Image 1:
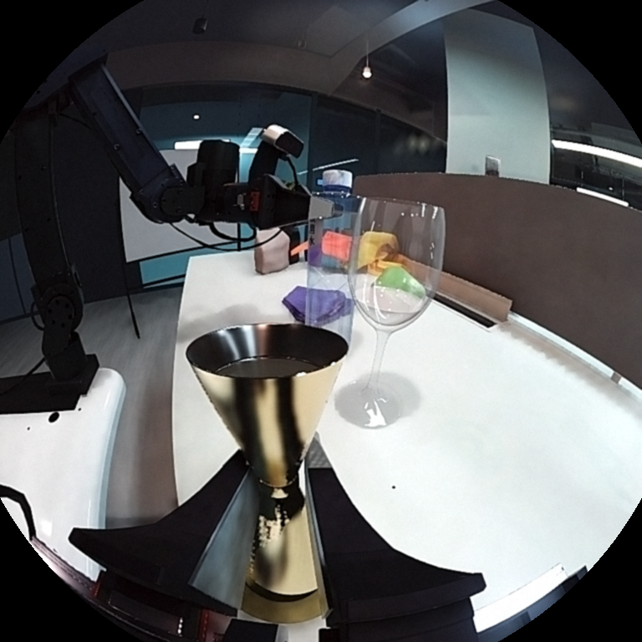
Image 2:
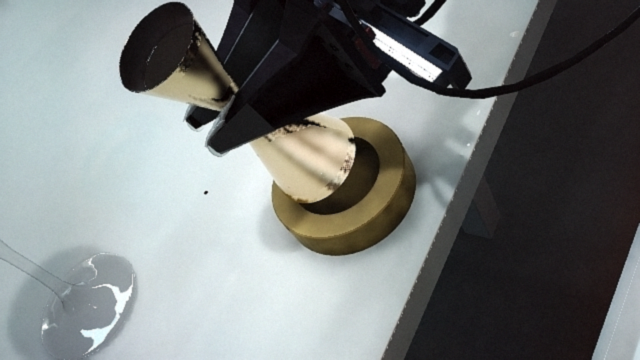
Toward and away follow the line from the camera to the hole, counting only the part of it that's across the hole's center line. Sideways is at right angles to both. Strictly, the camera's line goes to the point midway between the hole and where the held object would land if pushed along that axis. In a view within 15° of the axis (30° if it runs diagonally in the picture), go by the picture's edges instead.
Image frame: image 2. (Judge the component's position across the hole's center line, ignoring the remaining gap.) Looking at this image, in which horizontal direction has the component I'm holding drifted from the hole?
To the left.
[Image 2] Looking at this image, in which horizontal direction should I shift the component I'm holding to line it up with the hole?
To the right.
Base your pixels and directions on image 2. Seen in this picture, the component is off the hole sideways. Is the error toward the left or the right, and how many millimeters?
Toward the left, 4.4 mm
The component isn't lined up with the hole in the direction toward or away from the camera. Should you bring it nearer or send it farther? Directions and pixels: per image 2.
Nearer
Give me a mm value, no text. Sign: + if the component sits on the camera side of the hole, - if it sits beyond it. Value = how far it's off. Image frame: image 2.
-4.6
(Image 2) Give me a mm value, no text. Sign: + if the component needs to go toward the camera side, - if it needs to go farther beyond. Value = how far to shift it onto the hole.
4.6
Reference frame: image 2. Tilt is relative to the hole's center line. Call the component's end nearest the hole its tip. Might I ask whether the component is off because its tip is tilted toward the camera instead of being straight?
No
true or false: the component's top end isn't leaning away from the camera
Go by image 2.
true
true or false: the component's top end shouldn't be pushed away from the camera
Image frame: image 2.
false
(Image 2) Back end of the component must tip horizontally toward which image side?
Right
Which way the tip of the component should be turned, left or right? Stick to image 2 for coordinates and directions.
It should be turned to the left.
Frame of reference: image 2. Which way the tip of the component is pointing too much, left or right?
It points too much to the right.
